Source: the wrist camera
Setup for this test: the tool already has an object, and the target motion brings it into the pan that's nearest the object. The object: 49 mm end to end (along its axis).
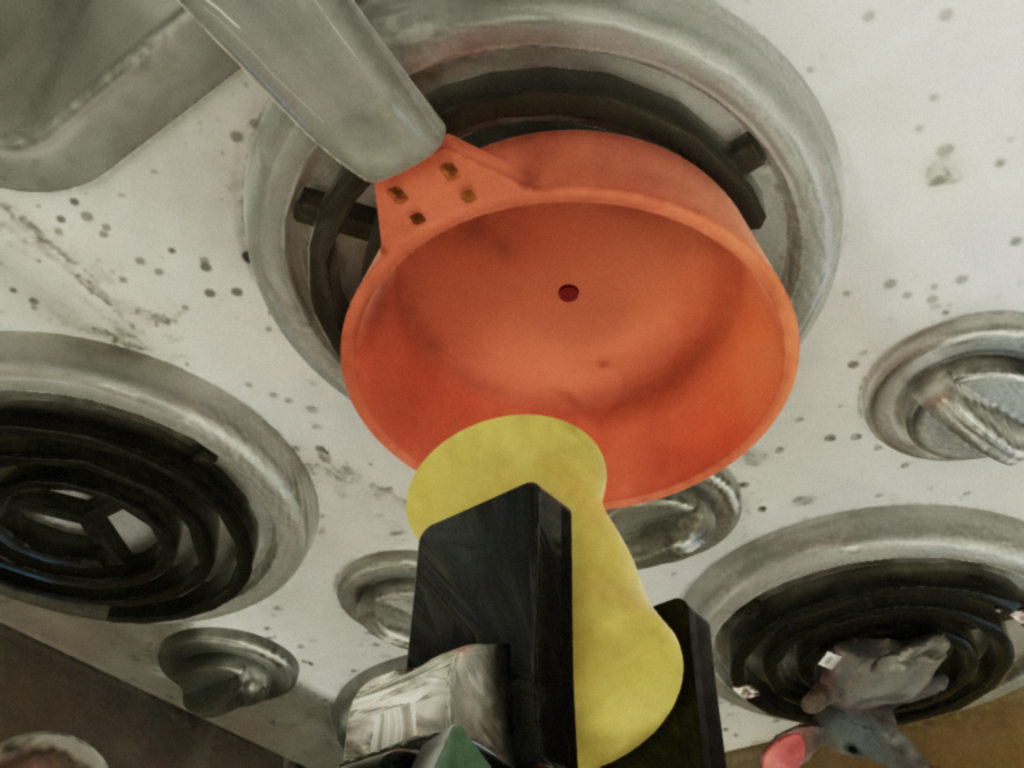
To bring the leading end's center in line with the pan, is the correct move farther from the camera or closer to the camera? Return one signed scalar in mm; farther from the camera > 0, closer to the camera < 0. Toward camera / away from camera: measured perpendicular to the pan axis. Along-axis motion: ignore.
6.8
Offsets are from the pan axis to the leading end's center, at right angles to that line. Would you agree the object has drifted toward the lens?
Yes
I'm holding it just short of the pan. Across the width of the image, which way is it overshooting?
To the left.
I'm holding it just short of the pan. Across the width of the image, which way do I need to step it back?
To the right.
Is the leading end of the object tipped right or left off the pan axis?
left
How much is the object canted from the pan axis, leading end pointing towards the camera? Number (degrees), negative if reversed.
-10
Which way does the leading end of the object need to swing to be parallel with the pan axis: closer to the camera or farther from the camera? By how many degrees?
closer, 10°
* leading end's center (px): [507, 493]
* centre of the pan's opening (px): [568, 375]
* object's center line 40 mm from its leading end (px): [569, 690]
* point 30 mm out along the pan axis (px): [569, 499]
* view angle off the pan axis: 47°
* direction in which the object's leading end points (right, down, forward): [-0.21, -0.59, 0.78]
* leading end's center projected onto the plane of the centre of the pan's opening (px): [513, 350]
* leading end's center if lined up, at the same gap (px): [569, 517]
